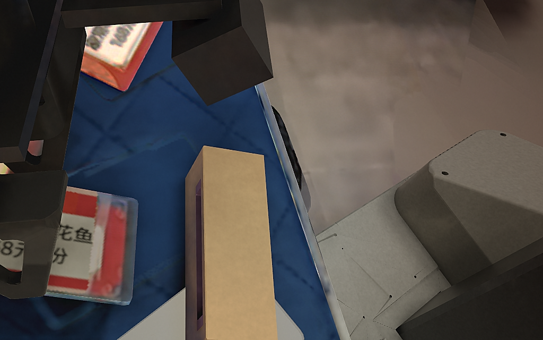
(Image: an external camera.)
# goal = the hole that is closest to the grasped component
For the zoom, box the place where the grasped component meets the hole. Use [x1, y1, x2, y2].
[0, 60, 280, 340]
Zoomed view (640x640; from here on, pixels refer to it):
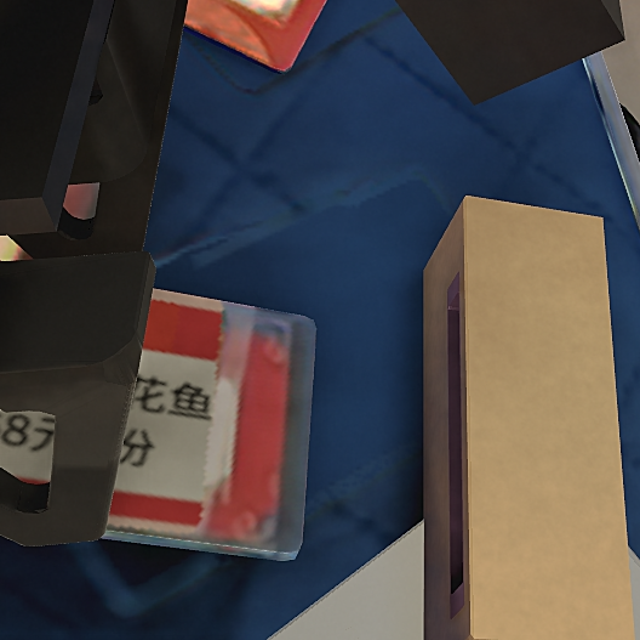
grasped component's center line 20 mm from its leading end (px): (207, 416)

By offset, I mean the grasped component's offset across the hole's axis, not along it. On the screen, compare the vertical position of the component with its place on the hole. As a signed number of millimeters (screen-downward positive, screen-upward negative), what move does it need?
-2 mm

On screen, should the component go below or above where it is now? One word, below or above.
above

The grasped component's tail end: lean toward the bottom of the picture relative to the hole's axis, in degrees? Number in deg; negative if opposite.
-3

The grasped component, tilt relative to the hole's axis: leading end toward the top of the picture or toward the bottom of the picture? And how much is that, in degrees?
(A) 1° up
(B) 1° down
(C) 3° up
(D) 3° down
D
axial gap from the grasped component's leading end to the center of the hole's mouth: 30 mm
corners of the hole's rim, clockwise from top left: (458, 290), (463, 582), (450, 595), (448, 307)
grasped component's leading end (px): (308, 432)

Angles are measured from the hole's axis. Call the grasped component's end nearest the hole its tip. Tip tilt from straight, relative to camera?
2° toward the camera.
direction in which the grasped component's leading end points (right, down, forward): [0.92, 0.20, 0.33]

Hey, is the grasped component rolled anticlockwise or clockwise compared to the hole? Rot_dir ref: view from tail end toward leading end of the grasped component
anticlockwise

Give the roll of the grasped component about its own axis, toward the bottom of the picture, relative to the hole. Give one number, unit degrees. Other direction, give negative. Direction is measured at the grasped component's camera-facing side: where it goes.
-13
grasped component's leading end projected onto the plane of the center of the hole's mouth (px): (450, 445)
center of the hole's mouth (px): (455, 436)

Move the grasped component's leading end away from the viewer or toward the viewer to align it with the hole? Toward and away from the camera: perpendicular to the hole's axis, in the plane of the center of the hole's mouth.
toward
